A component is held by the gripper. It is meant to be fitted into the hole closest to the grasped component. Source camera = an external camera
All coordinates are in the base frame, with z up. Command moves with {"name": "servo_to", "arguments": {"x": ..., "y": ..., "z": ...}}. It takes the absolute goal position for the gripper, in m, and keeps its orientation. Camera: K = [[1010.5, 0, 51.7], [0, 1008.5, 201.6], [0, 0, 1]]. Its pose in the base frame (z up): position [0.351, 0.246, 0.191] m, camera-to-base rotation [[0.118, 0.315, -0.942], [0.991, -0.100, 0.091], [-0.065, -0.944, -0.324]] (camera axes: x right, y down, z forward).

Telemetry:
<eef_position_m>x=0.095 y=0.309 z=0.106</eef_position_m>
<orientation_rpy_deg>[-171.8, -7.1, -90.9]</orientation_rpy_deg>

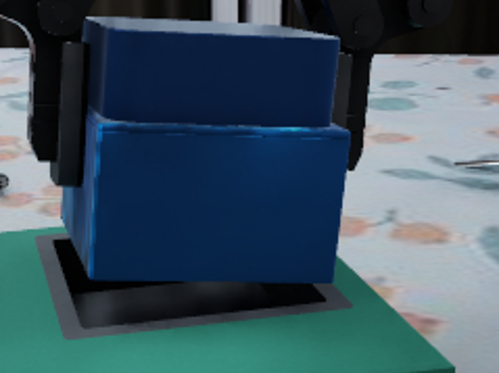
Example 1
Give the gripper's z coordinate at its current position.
0.106 m
